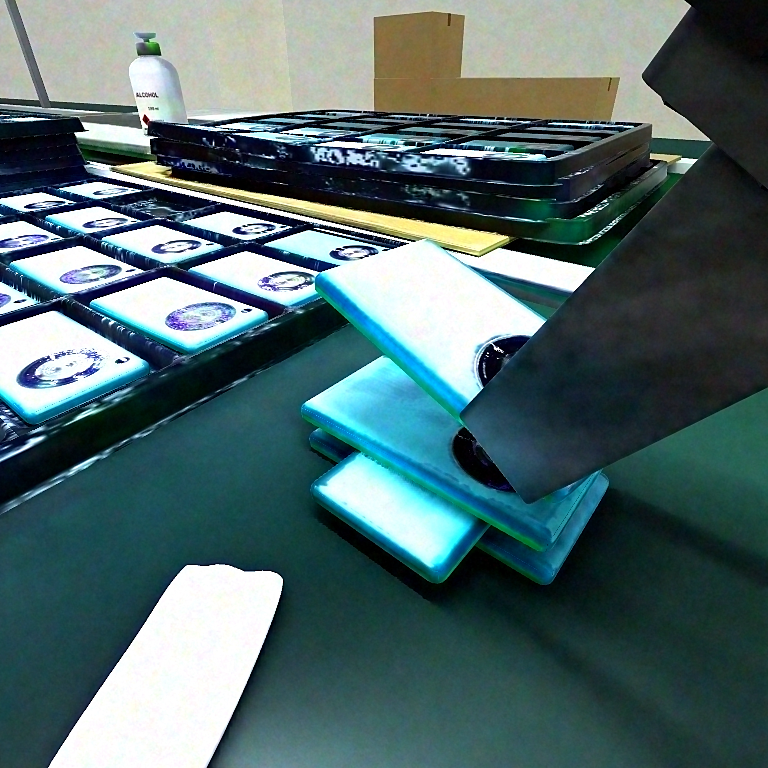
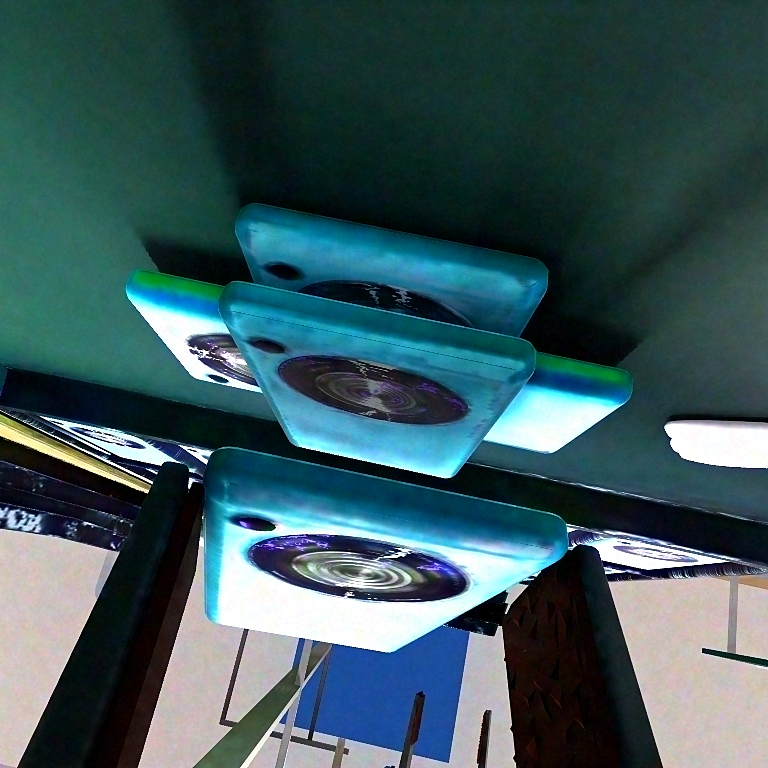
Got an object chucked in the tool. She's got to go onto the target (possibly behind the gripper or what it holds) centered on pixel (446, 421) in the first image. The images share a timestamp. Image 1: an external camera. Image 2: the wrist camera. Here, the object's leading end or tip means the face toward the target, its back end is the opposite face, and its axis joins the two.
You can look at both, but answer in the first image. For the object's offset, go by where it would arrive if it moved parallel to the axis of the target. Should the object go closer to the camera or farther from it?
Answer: Farther
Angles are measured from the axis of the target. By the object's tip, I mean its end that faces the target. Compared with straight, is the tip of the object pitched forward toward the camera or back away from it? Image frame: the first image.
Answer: The tip is pitched back away from the camera.
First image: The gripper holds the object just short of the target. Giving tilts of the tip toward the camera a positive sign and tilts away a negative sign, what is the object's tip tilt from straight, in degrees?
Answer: -11.0°
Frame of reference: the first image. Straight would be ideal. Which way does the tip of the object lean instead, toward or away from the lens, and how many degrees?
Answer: Away from the lens, 11.0°
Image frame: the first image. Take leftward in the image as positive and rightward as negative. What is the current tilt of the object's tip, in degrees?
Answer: 9.8°
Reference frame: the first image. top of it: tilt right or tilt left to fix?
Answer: left
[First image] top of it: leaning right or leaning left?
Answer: right
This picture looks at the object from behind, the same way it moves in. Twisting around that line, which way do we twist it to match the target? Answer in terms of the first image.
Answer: Counterclockwise.
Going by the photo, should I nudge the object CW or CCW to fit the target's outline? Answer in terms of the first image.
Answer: Nudge it 10.1° CCW.
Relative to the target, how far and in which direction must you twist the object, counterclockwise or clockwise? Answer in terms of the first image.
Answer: Twist it 10.1° counterclockwise.
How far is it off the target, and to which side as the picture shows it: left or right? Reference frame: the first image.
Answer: 6 mm to the right
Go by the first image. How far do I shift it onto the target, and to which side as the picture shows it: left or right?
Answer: 6 mm to the left
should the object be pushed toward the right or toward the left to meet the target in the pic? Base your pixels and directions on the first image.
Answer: toward the left
